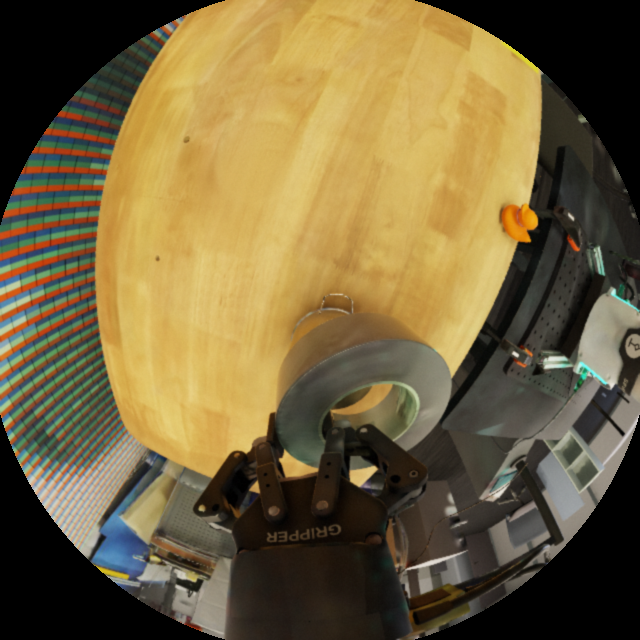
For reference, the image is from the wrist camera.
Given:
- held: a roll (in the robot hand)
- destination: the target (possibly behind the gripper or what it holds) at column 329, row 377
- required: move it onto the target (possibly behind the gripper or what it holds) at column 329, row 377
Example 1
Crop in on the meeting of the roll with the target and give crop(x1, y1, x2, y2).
crop(210, 210, 480, 480)
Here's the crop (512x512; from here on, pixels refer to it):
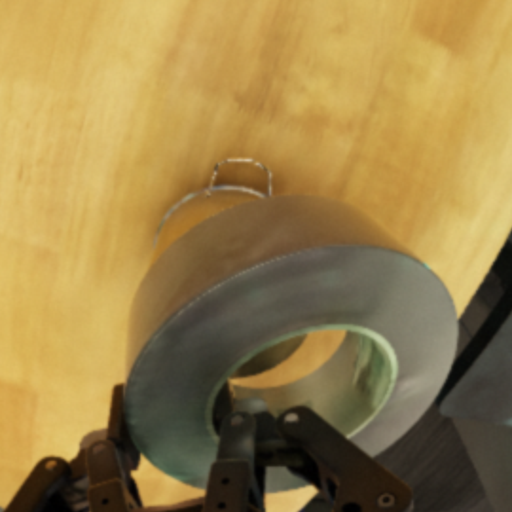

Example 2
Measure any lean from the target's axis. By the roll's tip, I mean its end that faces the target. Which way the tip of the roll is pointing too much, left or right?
It points too much to the left.

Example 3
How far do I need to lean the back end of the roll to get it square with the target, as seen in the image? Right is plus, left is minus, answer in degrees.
-8.9°

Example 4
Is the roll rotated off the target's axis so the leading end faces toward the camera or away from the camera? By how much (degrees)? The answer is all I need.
Toward, 1.4°

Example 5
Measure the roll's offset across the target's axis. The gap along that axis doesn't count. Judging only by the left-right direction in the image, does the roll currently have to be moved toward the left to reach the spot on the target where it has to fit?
Yes

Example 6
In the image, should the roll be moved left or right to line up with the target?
Left
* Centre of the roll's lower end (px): (277, 332)
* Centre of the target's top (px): (226, 318)
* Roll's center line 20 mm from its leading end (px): (288, 360)
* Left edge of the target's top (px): (140, 323)
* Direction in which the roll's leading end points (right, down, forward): [-0.12, -0.38, 0.92]
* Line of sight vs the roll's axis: 42.0°
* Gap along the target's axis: 16.2 mm
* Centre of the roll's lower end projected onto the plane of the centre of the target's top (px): (273, 313)
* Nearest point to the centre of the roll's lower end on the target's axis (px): (226, 338)
